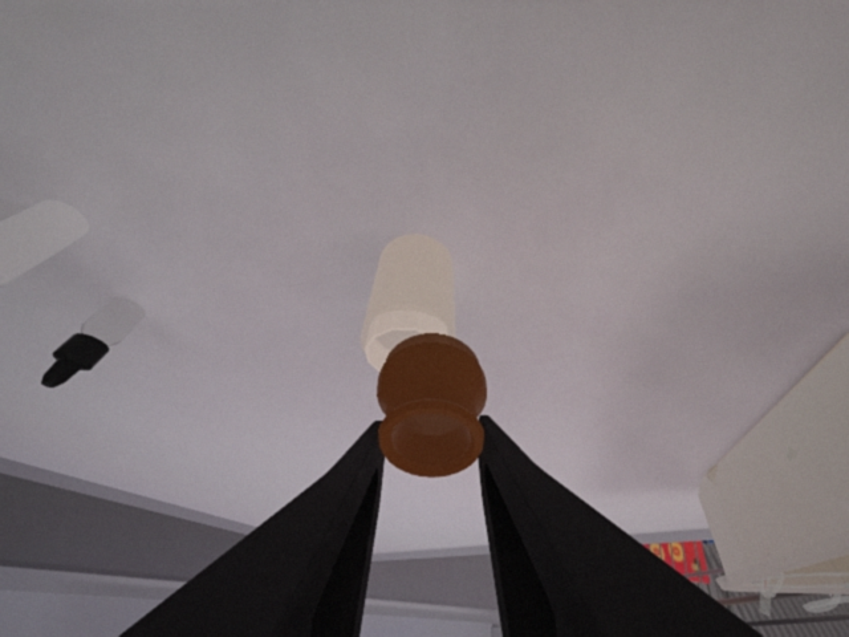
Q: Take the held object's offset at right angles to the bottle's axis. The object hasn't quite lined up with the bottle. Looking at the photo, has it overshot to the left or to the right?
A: It has overshot to the right.
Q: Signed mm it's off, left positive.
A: -10.6 mm
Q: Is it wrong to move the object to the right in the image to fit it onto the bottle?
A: Yes
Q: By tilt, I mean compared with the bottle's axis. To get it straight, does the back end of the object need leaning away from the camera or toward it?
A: Away from the camera
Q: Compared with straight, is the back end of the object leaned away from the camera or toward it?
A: Toward the camera
